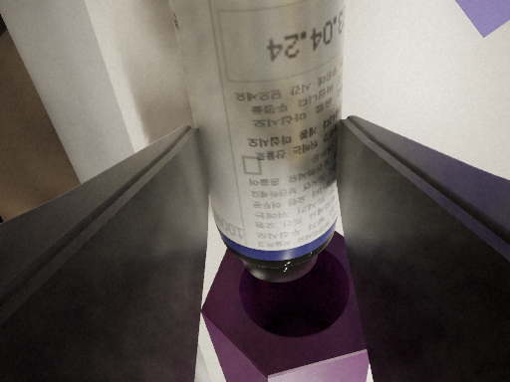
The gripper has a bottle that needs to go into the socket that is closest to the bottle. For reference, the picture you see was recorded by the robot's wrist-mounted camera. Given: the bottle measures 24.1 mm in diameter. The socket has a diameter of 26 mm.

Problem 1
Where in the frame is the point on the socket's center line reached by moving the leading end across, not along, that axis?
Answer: [290, 244]
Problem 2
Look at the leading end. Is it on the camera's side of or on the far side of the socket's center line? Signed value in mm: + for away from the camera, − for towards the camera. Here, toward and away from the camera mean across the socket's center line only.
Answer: -1.6
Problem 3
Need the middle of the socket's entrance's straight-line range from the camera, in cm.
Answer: 11.6 cm
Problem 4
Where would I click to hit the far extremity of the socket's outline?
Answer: [289, 242]
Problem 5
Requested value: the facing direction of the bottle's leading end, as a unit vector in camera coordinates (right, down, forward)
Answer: [0.09, 0.76, 0.65]
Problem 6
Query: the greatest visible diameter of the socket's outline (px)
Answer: 110
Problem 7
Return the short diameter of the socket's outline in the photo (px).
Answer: 95
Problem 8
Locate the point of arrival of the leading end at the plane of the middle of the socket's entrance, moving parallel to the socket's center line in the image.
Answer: [283, 292]
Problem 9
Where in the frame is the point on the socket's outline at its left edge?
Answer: [239, 290]
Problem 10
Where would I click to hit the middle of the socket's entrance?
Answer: [293, 285]
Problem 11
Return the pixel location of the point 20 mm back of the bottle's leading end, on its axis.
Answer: [273, 178]
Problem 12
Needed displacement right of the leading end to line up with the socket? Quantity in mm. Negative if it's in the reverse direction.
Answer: 2.5
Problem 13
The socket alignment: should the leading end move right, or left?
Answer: Right
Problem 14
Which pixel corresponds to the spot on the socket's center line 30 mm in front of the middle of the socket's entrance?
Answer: [287, 200]
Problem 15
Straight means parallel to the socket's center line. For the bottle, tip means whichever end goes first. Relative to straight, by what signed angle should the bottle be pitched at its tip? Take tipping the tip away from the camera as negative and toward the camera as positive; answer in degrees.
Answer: -6°
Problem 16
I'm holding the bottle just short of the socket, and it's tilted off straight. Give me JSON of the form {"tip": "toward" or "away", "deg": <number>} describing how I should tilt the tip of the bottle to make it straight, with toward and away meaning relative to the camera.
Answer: {"tip": "away", "deg": 6}
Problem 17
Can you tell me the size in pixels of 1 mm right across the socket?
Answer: 4.2
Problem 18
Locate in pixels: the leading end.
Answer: [279, 252]
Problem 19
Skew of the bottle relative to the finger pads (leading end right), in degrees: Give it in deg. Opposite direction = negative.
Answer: 1
